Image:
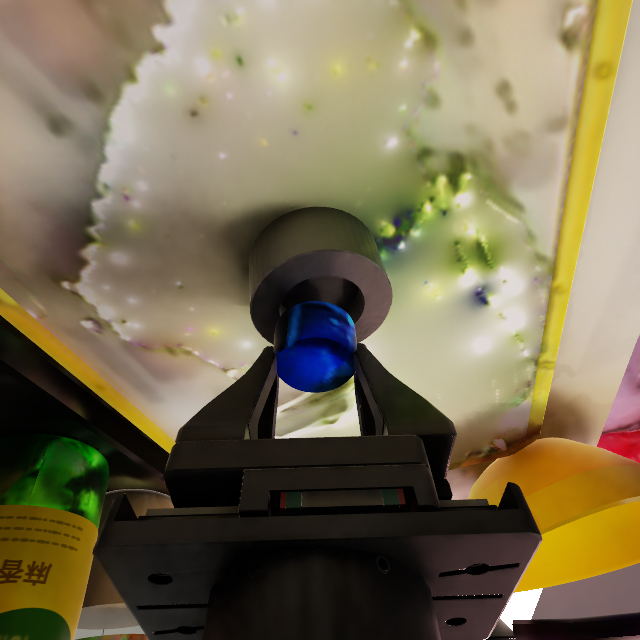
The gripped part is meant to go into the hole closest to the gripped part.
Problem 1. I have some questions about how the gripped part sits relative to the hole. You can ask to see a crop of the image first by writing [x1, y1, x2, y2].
[210, 200, 400, 390]
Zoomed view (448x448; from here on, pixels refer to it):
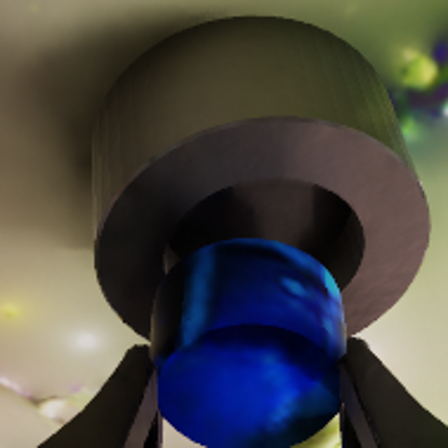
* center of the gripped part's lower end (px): (247, 313)
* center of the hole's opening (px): (265, 256)
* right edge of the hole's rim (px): (365, 239)
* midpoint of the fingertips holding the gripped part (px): (249, 364)
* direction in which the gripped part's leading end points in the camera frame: [-0.02, -0.64, 0.77]
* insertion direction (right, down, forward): [-0.13, -0.71, 0.70]
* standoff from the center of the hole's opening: 5.7 mm
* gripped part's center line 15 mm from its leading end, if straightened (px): (257, 372)
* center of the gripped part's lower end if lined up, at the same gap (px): (269, 277)
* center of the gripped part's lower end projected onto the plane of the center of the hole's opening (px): (244, 292)

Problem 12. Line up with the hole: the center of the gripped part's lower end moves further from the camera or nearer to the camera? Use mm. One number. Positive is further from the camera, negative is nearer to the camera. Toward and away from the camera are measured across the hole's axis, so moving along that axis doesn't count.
-8.9

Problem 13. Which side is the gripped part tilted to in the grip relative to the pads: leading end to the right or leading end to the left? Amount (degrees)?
0 deg

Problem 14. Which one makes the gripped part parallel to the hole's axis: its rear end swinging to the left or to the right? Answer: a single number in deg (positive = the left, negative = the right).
-5

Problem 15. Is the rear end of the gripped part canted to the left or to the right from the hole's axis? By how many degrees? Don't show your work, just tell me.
5 deg left

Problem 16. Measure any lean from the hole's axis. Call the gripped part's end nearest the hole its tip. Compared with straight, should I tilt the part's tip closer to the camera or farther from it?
Closer to the camera.

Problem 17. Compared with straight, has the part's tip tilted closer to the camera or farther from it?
Farther from the camera.
